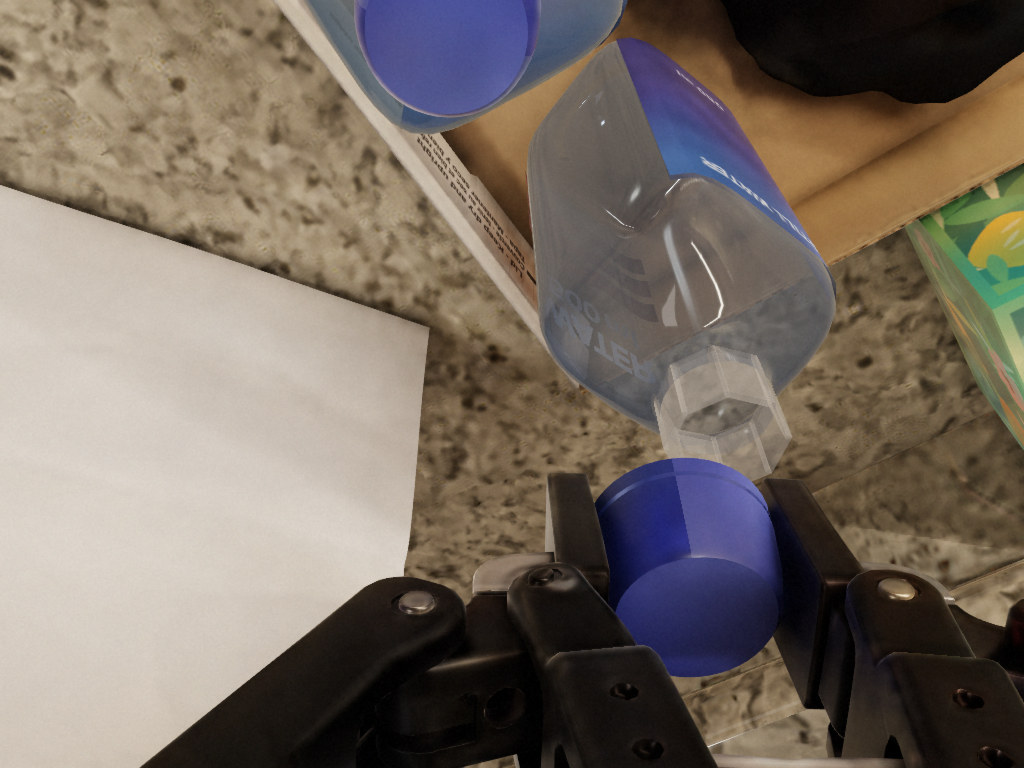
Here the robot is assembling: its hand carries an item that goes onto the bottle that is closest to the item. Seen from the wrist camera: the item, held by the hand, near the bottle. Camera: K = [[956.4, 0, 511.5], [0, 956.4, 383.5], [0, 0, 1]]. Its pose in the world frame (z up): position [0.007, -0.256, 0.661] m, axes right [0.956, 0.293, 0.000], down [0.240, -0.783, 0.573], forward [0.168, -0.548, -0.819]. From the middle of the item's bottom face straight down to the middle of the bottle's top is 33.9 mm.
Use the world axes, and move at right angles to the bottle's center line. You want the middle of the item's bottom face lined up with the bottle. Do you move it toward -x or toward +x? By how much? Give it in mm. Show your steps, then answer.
Move to the right ≈ 13.1 mm, along [0.83, 0.56, 0.00]
Move away from the viewer ≈ 12.3 mm, along [0.56, -0.83, 0.00]
x: 13.1 × 0.83 + 12.3 × 0.56 = 17.8 mm
=> +x, 17.8 mm
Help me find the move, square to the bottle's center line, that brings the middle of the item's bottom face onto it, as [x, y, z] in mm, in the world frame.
[17.8, -2.9, 0.0]
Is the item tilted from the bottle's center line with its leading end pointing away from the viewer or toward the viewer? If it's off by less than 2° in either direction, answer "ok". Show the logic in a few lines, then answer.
Leading end at (676, 529)
20 mm back along its center line: (694, 612)
If it were straight, that would be at (694, 619)
The difference has a component of 6.3 px toward the viewer
At about 4.38 px/mm, that's 6.3 / 4.38 = 1.4 mm
Its back end leans asin(1.4 / 20) = 4° that way, so its leading end points away from the viewer
=> Away
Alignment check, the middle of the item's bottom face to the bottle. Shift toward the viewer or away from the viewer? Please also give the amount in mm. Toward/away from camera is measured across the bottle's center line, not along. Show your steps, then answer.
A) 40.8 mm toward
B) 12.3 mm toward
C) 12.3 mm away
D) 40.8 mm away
Leading end at (676, 529), bottle at (727, 442)
Gap along the axis ≈ 33.9 mm
Pushed straight on, it lands at (652, 411)
Its miss has a component of 47.4 px toward the viewer
Scale that way ≈ 3.84 px/mm
Offset = 47.4 / 3.84 = 12.3 mm
=> C
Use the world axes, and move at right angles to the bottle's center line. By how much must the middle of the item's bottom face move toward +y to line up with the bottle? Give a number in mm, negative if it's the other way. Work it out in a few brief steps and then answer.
Move to the right ≈ 13.1 mm, along [0.83, 0.56, 0.00]
Move away from the viewer ≈ 12.3 mm, along [0.56, -0.83, 0.00]
y: 13.1 × 0.56 + 12.3 × -0.83 = -2.9 mm
=> -2.9
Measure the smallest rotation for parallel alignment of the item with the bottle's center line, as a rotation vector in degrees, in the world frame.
[4, 2, 0]
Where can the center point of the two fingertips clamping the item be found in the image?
(670, 528)
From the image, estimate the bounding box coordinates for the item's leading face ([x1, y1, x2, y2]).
[584, 454, 768, 597]
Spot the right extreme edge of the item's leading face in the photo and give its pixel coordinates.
(768, 508)
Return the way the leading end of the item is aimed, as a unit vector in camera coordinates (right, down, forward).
[0.01, -0.51, 0.86]
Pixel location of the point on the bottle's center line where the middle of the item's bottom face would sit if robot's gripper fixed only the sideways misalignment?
(763, 562)
